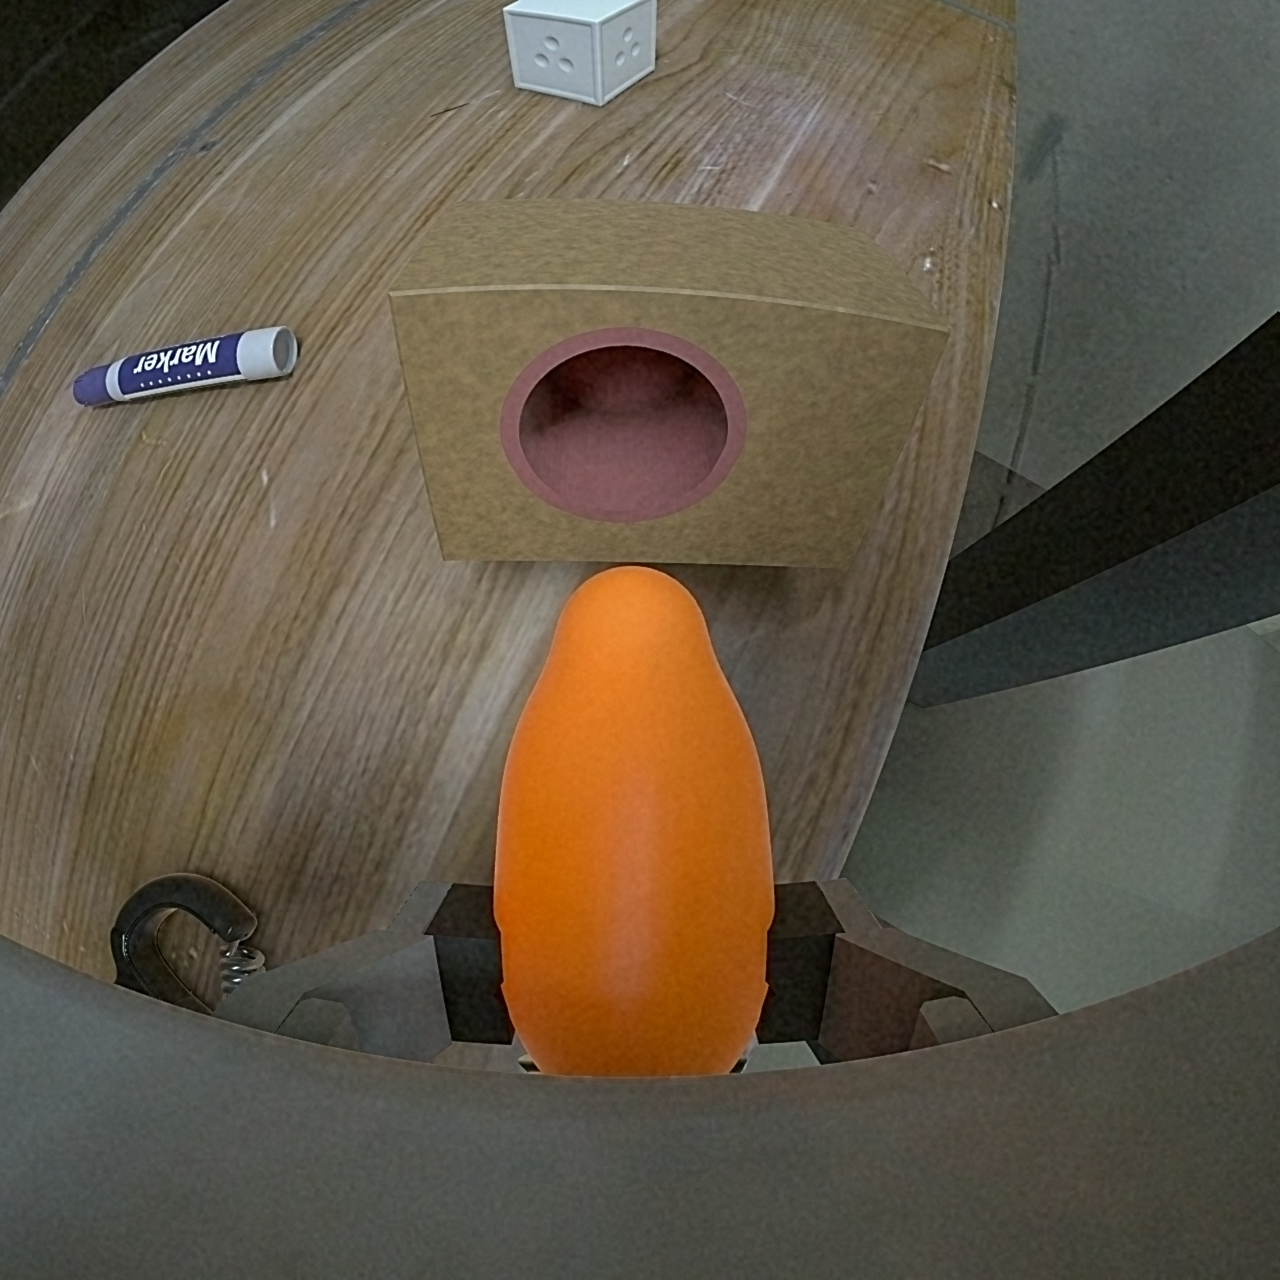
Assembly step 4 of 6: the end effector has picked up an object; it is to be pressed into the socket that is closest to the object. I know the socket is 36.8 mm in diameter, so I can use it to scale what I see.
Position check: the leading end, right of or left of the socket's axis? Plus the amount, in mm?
0.5 mm right
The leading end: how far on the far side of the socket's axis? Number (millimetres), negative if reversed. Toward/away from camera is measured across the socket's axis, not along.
-0.4
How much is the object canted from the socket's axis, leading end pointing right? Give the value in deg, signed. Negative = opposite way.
1
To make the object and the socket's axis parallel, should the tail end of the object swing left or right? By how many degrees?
1 degree right
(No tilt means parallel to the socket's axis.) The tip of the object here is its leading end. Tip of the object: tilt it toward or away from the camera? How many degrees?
Away, 24°
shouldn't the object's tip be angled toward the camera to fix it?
no
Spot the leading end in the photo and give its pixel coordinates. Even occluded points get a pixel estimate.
(630, 569)
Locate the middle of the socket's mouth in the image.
(623, 436)
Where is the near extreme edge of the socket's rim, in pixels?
(620, 345)
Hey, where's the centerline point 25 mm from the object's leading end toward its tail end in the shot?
(632, 748)
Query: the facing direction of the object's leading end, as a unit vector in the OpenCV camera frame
[-0.01, -0.98, 0.19]
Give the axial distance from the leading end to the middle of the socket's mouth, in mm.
31.7
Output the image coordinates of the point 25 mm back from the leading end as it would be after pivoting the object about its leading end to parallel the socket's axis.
(636, 729)
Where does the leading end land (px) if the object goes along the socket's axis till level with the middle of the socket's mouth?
(626, 434)
